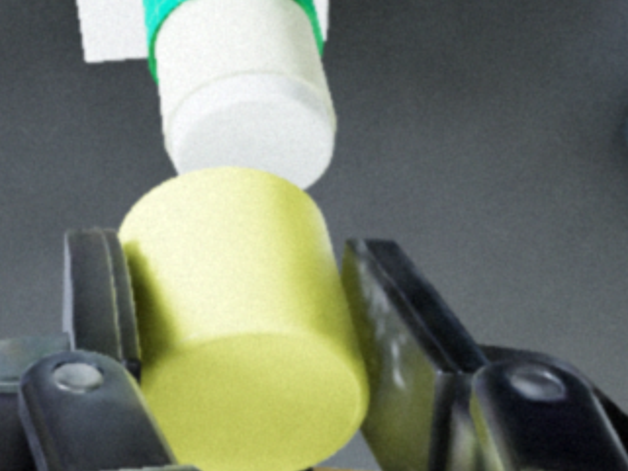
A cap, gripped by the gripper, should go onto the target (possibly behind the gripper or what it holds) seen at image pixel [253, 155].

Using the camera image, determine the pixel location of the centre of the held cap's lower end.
(221, 246)
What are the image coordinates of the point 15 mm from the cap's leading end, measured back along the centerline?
(234, 325)
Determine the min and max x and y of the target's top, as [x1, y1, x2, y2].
[173, 96, 335, 209]
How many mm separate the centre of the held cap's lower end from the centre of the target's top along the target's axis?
17.2 mm
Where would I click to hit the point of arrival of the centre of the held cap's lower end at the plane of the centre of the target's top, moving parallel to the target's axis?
(209, 160)
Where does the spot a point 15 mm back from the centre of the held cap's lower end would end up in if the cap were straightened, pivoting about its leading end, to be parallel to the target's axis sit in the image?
(233, 333)
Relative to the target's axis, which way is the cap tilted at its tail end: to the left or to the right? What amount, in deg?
2° right
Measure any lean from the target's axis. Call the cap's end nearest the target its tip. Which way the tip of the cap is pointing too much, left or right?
It points too much to the left.
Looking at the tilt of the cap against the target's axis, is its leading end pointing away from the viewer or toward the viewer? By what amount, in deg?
6° away
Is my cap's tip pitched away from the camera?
Yes.
